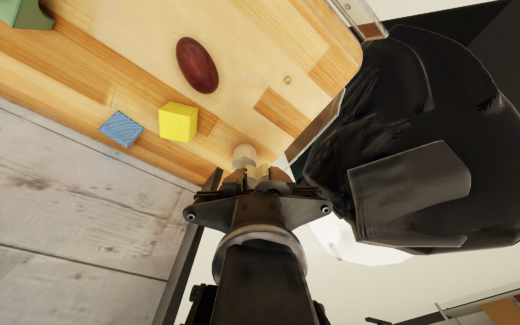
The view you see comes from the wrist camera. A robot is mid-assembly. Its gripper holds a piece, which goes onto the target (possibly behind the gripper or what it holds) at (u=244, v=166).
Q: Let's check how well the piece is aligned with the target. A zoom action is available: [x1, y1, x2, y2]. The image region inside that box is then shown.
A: [200, 120, 300, 220]
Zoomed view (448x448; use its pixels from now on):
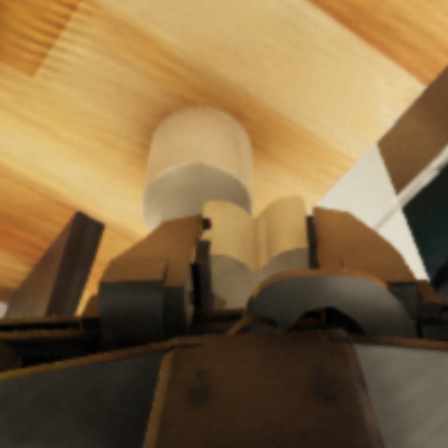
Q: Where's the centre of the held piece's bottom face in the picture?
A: (257, 243)
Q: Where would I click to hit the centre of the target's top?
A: (197, 210)
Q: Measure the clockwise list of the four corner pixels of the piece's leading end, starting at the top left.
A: (202, 201), (304, 194), (308, 282), (212, 289)
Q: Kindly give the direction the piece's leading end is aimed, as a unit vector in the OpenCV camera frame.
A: [-0.03, -0.42, 0.91]
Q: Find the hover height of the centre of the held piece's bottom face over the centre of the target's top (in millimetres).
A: 14 mm
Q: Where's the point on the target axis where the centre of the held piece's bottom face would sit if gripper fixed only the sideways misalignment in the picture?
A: (195, 243)
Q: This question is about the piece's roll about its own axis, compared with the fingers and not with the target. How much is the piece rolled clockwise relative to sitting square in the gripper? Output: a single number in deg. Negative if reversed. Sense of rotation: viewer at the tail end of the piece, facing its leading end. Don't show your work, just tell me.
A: -2
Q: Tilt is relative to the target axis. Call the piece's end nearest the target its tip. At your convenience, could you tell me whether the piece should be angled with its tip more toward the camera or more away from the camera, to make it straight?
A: Toward
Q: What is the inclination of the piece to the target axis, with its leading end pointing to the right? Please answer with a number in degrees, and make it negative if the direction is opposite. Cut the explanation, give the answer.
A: 1
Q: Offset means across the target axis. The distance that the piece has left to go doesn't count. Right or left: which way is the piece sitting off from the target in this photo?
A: right
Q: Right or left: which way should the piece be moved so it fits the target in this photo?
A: left
